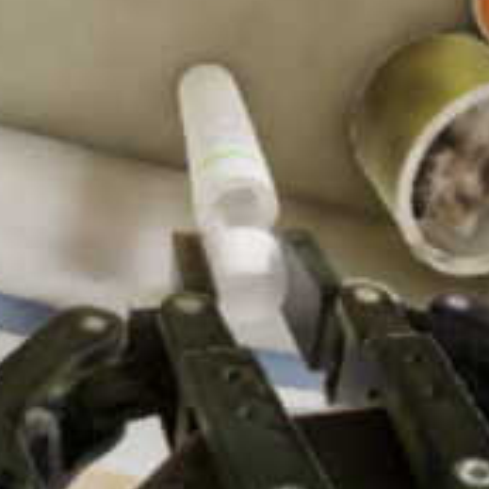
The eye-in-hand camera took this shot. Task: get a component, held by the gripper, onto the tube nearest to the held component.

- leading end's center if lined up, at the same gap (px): x=245, y=241
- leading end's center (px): x=236, y=257
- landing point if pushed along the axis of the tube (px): x=229, y=226
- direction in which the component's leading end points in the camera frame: [-0.01, -0.65, 0.76]
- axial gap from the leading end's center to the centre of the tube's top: 15.0 mm
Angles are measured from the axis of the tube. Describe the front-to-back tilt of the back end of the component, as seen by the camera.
Leaning away from the camera
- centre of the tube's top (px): x=237, y=211
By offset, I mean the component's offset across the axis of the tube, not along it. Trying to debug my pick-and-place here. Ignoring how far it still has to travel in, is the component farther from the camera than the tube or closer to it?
Farther
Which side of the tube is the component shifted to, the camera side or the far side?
The far side, 4.5 mm.
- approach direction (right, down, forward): [0.00, -0.46, 0.89]
